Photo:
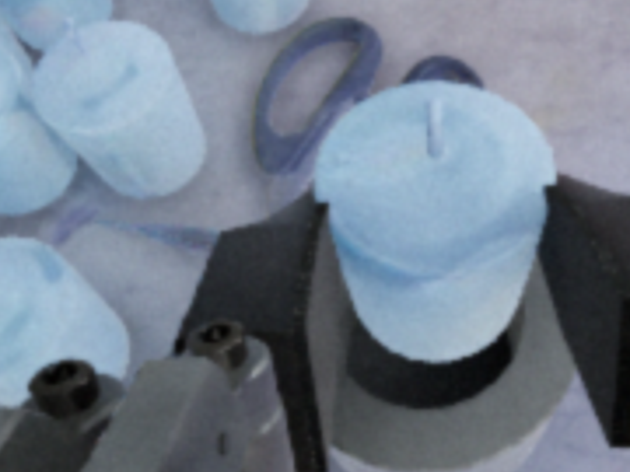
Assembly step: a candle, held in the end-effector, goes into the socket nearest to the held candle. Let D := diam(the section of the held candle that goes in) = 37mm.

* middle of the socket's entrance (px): [424, 310]
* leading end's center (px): [435, 288]
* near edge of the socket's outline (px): [430, 409]
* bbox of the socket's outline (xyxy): [325, 221, 525, 409]
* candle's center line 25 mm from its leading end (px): [434, 222]
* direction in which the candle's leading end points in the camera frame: [0.02, 0.50, 0.87]
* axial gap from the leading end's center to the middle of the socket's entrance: 4 mm
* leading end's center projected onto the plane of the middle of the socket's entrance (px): [435, 294]
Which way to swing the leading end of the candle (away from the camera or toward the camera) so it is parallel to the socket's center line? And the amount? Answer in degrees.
away, 5 degrees
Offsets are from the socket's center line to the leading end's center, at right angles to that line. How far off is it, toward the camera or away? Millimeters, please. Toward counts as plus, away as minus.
-3 mm
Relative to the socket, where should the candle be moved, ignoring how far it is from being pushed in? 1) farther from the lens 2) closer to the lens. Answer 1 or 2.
2
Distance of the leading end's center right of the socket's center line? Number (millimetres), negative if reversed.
2
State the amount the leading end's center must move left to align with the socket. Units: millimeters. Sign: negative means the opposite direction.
2
